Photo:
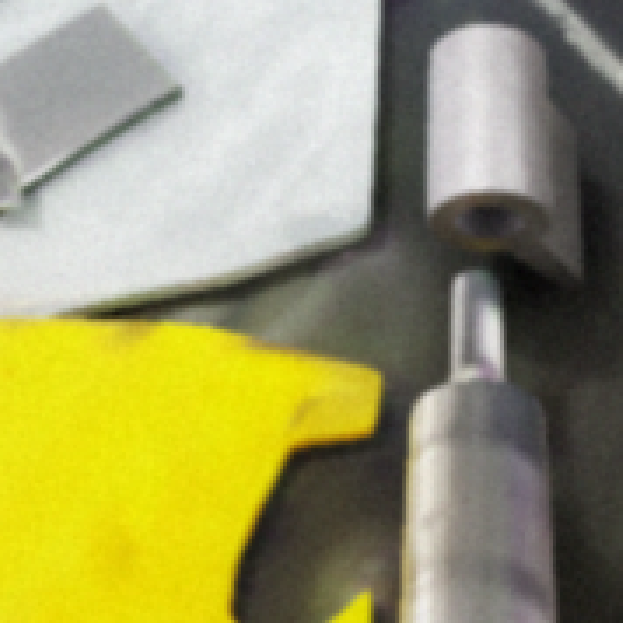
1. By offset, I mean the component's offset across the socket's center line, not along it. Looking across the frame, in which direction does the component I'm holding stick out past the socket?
To the left.
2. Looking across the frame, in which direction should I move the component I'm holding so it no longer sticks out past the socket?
To the right.
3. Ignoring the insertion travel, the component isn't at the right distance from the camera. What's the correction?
Bring it closer to the camera.
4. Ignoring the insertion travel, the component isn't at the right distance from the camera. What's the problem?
It's too far from the camera.
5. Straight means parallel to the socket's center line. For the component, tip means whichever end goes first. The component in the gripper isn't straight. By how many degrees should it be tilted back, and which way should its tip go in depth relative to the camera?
16°, tip toward the camera
